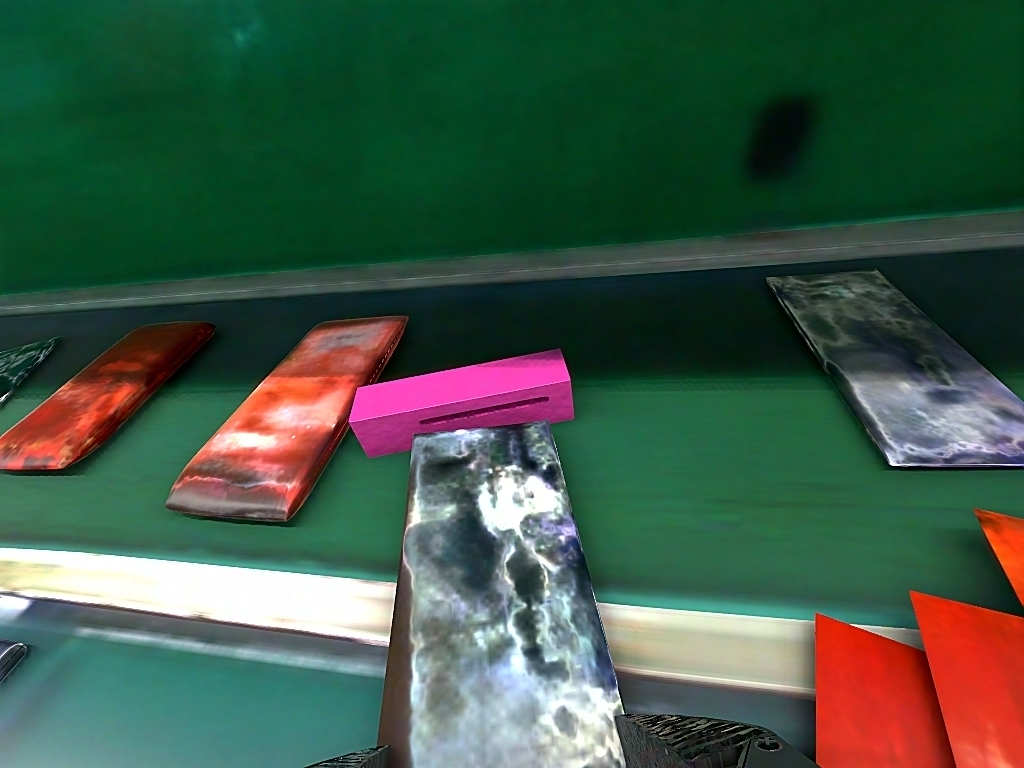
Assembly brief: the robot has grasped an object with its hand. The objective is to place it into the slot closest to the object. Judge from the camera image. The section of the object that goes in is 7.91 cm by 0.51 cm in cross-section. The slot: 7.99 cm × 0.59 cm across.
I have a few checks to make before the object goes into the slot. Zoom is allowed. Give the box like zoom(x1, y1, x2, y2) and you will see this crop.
zoom(210, 218, 760, 768)
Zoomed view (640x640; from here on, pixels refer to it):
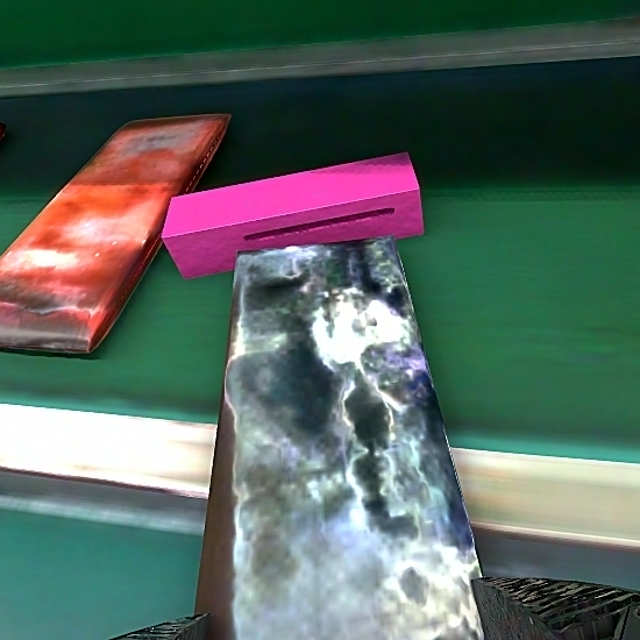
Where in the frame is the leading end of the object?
[316, 243]
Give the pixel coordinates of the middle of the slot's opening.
[318, 225]
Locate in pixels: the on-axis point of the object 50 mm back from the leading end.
[321, 321]
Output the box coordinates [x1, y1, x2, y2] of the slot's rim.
[242, 208, 394, 241]
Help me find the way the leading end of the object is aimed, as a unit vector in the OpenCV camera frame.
[-0.10, -0.58, 0.81]
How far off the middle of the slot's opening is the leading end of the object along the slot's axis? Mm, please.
11.6 mm
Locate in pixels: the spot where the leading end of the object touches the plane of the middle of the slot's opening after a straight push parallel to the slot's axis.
[315, 228]
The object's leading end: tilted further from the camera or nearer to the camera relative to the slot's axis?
Further
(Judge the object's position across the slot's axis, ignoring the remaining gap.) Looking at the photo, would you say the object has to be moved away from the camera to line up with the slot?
No
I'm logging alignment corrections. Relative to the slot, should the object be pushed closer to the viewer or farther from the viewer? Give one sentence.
It should be pushed closer to the viewer.
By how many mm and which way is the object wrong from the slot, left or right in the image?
1.9 mm left
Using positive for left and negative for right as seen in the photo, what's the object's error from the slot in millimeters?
+1.9 mm
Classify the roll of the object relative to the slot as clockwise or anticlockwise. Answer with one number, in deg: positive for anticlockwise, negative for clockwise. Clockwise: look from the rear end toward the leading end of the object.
-6.9
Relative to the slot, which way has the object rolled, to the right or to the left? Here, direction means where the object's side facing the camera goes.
Right
